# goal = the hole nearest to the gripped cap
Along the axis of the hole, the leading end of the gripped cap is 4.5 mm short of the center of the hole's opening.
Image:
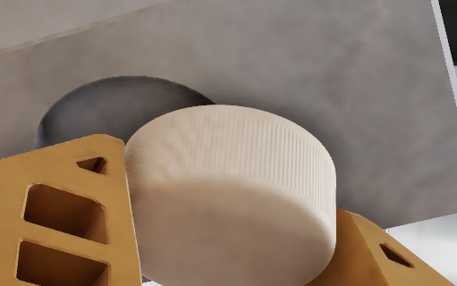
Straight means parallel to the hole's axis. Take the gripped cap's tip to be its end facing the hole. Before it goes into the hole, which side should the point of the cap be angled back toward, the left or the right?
It should be angled back toward the left.
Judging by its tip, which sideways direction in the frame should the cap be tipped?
Left
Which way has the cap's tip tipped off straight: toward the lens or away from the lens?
Toward the lens, by 11°.
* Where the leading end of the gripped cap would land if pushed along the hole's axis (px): (227, 156)
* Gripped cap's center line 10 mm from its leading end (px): (223, 226)
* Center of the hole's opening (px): (139, 160)
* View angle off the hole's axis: 43°
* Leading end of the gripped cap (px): (227, 174)
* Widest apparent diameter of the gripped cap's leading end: 214 px
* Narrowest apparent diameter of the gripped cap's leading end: 129 px
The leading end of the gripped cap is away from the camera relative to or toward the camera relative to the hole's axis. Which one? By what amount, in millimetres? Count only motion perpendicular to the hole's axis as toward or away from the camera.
2.2 mm toward
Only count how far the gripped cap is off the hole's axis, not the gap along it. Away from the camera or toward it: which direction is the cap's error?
Toward the camera.
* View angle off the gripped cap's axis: 54°
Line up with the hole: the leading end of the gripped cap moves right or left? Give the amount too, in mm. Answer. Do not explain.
15.2 mm left
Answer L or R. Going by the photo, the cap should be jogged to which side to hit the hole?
L
